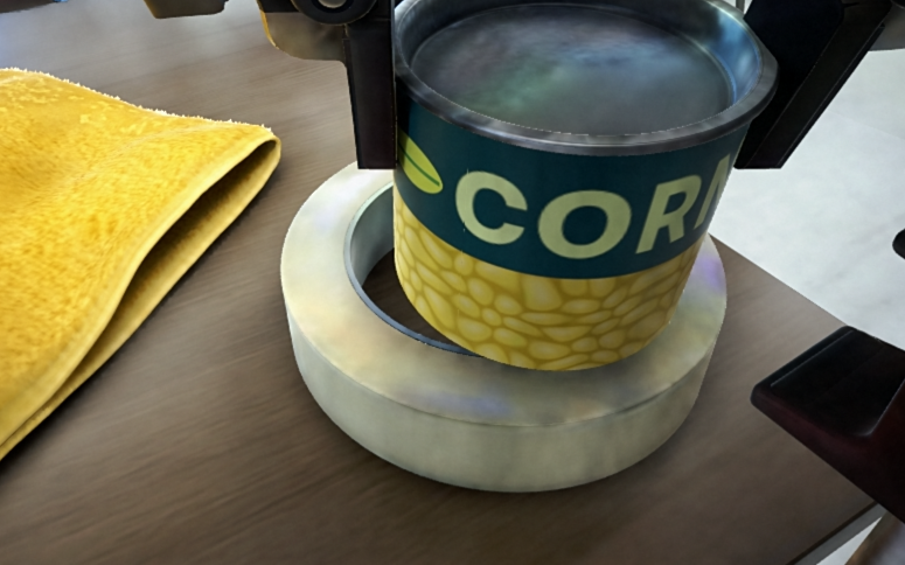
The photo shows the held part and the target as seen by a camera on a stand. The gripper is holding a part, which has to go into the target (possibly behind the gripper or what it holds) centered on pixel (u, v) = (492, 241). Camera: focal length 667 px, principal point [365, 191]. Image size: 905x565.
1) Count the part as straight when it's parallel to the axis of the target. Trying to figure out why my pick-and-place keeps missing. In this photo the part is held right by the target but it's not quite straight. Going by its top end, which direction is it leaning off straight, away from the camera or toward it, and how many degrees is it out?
Toward the camera, 4°
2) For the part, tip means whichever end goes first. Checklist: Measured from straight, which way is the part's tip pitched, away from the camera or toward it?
The tip is pitched 4° away from the camera.
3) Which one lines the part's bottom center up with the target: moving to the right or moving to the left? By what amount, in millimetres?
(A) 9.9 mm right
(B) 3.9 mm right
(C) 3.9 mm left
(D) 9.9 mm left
D
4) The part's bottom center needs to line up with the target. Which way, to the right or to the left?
left
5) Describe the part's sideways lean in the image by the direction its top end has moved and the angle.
Right, 2°
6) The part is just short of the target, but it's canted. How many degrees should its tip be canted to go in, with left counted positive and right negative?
-2°
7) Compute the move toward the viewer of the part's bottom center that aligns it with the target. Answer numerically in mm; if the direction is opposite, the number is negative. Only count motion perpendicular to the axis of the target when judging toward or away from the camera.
-18.5
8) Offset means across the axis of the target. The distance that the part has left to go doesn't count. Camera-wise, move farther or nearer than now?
Farther
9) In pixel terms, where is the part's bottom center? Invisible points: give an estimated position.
[532, 254]
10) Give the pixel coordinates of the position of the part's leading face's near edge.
[525, 370]
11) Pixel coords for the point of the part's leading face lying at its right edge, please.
[678, 273]
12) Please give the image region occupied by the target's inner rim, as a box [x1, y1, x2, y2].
[349, 162, 644, 353]
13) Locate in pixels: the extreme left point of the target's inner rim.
[353, 227]
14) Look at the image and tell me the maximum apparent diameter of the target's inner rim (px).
295
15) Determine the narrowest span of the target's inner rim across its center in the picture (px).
189
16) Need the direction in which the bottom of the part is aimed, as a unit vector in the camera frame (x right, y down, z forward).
[0.04, 0.76, 0.65]
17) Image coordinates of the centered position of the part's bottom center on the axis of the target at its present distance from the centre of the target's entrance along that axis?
[494, 203]
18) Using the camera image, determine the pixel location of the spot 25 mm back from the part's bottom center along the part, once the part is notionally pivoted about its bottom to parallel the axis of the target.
[542, 165]
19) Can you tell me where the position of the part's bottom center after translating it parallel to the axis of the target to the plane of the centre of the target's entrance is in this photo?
[527, 294]
